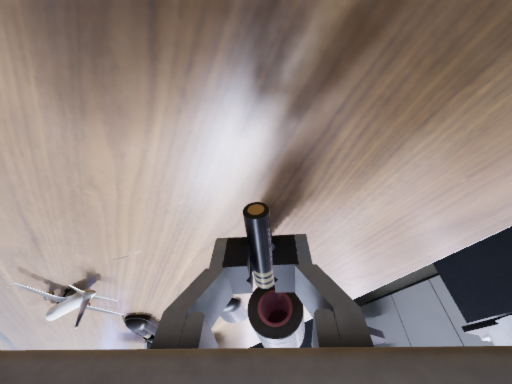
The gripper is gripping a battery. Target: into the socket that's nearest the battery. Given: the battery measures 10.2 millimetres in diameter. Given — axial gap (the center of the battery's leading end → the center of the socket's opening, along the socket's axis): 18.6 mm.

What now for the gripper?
Tilt the battery's rear end 6 degrees to the left and 10 degrees toward the viewer, pivoting on its leading end. Shift the battery 6.3 mm toward the viewer. Then guide it straight in.
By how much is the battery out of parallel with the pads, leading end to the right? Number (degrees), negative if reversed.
0
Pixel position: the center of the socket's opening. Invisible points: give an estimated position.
(274, 307)
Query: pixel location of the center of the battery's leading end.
(265, 281)
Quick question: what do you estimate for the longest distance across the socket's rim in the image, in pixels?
30
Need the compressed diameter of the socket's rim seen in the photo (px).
28
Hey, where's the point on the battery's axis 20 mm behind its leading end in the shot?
(261, 253)
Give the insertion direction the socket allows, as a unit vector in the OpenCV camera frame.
[0.16, 0.70, 0.69]
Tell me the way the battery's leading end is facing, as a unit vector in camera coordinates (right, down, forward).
[0.11, 0.83, 0.55]
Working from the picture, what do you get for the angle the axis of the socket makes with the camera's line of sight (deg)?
19
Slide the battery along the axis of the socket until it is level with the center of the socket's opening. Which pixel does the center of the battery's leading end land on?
(269, 296)
